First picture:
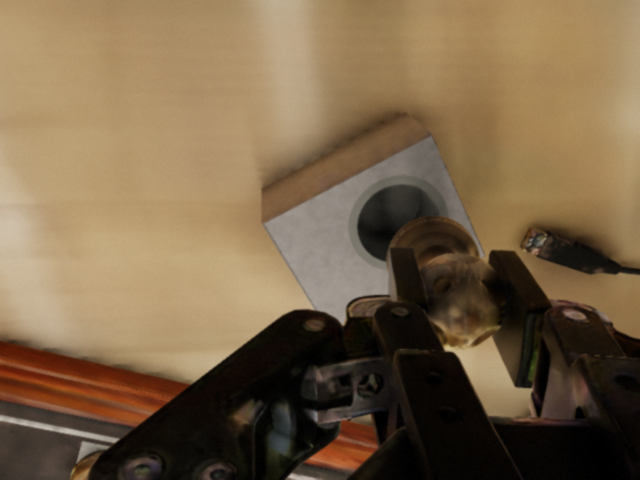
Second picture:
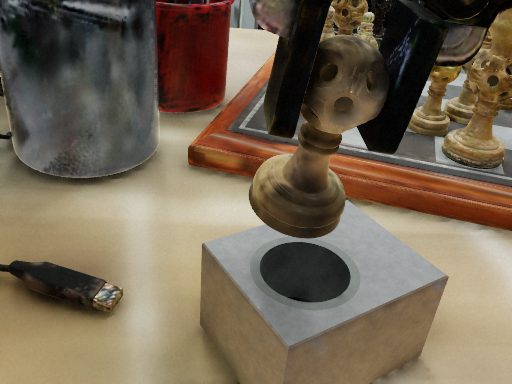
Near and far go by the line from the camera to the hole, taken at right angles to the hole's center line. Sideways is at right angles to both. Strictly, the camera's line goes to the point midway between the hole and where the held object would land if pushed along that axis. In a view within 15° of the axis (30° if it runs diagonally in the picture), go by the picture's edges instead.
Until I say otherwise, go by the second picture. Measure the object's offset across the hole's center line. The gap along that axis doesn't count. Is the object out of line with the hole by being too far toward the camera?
No

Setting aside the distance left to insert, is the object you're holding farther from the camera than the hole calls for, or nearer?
Farther

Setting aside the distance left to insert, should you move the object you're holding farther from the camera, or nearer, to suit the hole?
Nearer

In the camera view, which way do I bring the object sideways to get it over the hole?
To the right

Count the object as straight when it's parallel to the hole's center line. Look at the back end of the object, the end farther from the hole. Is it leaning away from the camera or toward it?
Toward it

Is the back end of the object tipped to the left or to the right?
right

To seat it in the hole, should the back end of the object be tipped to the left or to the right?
left

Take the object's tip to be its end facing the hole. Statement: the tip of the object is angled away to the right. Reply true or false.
false
